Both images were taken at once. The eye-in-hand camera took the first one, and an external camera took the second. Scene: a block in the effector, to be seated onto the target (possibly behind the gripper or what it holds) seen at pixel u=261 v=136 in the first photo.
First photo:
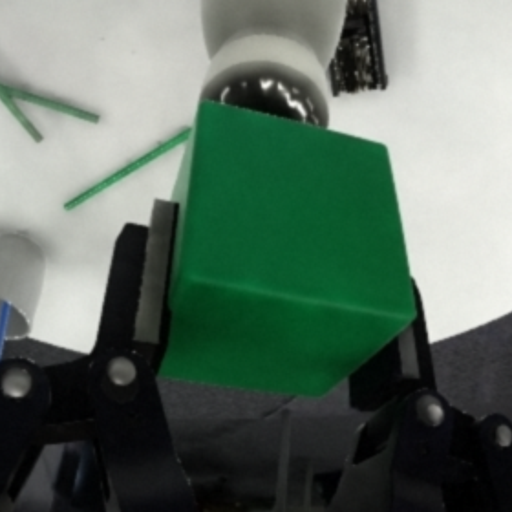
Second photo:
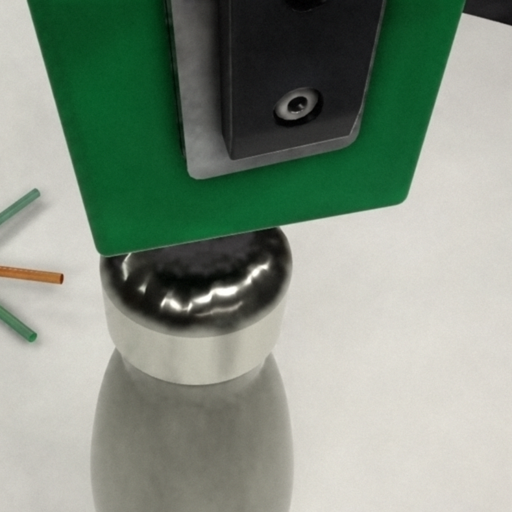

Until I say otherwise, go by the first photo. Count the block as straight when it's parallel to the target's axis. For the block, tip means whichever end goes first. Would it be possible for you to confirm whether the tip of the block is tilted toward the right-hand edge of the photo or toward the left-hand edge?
It is tilted toward the left-hand edge.

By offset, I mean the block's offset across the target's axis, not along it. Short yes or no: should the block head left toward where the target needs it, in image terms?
Yes

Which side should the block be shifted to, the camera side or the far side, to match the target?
The far side, 3.3 mm.

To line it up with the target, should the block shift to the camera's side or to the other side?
the other side

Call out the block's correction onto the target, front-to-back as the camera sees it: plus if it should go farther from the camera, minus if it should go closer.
+3.3 mm

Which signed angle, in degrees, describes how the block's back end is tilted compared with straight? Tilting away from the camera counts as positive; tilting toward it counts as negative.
+6°

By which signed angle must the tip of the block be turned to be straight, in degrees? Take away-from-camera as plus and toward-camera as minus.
+6°

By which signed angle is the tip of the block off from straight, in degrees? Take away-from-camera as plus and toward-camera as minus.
-6°
